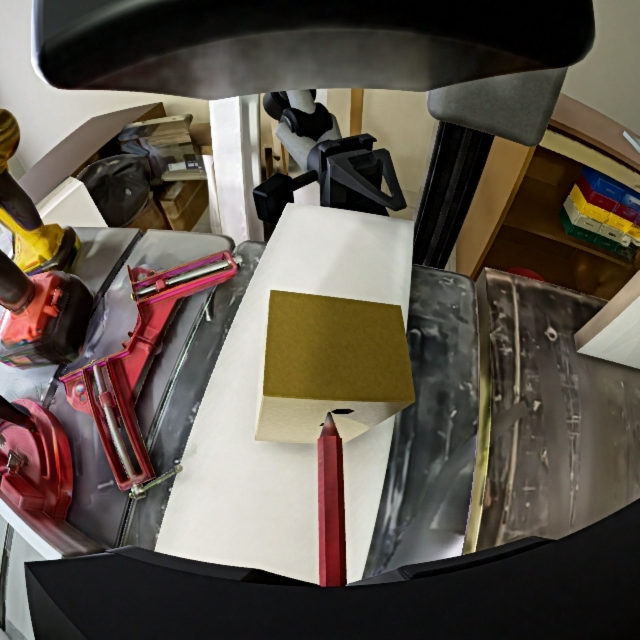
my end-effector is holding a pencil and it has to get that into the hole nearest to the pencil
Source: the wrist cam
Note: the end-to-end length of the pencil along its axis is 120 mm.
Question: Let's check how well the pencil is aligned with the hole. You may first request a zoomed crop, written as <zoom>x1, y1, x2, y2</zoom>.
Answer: <zoom>280, 380, 410, 510</zoom>
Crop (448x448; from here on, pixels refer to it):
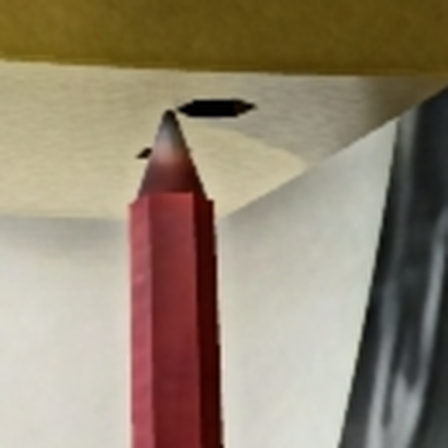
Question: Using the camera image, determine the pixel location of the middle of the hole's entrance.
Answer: [215, 108]
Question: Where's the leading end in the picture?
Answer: [169, 108]
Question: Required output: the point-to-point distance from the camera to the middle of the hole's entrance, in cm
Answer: 11.9 cm
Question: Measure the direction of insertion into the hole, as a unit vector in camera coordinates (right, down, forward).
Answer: [-0.01, -0.85, 0.52]
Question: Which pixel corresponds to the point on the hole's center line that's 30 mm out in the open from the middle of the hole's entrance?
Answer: [225, 387]
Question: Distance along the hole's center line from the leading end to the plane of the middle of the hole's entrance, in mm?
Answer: 1.5 mm
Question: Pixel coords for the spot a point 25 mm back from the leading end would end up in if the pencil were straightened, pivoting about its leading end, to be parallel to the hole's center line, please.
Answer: [174, 353]
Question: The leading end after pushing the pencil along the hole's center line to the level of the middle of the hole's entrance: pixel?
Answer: [168, 95]
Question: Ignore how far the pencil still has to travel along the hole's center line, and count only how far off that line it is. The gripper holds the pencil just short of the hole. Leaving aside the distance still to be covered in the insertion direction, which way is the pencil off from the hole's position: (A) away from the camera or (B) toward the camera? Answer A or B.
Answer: B
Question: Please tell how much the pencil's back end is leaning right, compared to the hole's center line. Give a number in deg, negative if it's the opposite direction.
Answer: 0
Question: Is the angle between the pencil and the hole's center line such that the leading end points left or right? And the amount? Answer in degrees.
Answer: 0 degrees
